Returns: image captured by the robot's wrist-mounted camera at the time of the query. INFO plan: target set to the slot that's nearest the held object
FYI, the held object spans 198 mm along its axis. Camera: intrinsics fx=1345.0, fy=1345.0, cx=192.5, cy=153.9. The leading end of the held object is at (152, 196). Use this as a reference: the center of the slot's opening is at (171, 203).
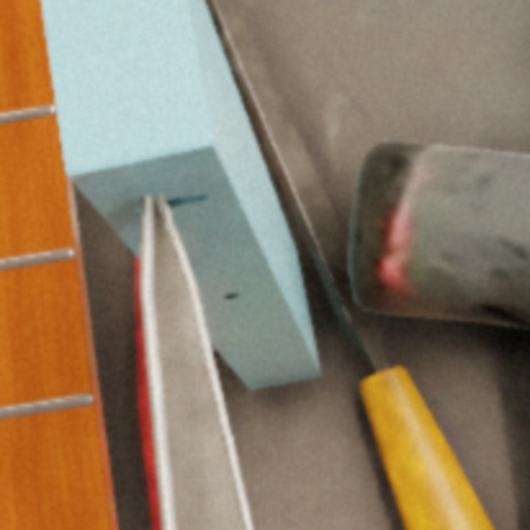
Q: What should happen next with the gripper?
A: Swing the held object's tail end 6° away from the viewer, pivoting on its leading end. Shift the held object 0.0020 m to the right and 0.0051 m away from the viewer. Then slide it straight in.
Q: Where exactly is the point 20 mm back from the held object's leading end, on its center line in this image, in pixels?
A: (180, 366)
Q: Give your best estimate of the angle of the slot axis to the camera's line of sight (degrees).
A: 73
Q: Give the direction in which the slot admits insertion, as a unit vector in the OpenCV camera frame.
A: [-0.17, -0.93, 0.33]
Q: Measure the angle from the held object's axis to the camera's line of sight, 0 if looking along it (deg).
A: 66
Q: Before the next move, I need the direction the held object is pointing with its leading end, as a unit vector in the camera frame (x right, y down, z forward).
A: [-0.16, -0.89, 0.43]
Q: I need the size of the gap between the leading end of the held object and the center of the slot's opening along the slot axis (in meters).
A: 0.0005
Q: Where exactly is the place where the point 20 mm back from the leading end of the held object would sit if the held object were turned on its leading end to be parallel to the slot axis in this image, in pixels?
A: (182, 371)
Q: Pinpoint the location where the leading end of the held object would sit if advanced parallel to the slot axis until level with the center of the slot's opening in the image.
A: (152, 192)
